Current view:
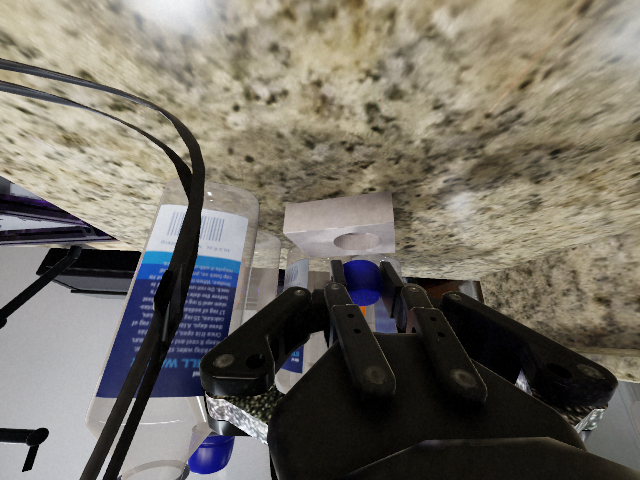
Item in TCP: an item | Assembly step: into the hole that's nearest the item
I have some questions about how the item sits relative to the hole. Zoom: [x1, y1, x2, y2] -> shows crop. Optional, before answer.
[300, 200, 420, 320]
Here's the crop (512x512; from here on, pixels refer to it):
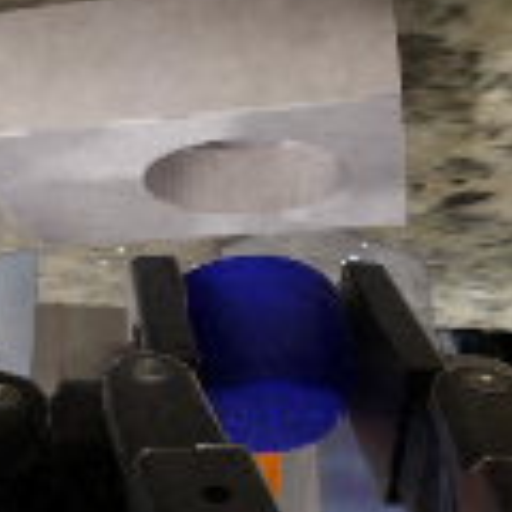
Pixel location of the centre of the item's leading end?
(248, 301)
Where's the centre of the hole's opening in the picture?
(244, 180)
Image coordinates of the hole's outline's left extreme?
(142, 182)
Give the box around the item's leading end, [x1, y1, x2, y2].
[160, 249, 338, 347]
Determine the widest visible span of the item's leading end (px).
179 px
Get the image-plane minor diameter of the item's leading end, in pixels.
97 px
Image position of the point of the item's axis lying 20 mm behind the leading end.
(259, 408)
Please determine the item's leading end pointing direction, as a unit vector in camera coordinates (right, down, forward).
[0.02, -0.76, 0.65]
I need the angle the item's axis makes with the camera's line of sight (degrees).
57°
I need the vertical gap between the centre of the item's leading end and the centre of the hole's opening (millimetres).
22 mm
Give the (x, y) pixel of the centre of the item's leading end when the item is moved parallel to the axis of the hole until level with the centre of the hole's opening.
(245, 183)
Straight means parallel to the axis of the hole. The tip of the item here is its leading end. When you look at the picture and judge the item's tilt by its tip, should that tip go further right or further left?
The tip should go further right.
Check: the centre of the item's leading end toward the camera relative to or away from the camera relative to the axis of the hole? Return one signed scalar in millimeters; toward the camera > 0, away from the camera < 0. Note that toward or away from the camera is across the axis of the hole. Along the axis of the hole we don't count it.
-2
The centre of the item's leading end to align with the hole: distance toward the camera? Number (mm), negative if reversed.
2
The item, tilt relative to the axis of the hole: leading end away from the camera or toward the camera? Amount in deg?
away, 18°
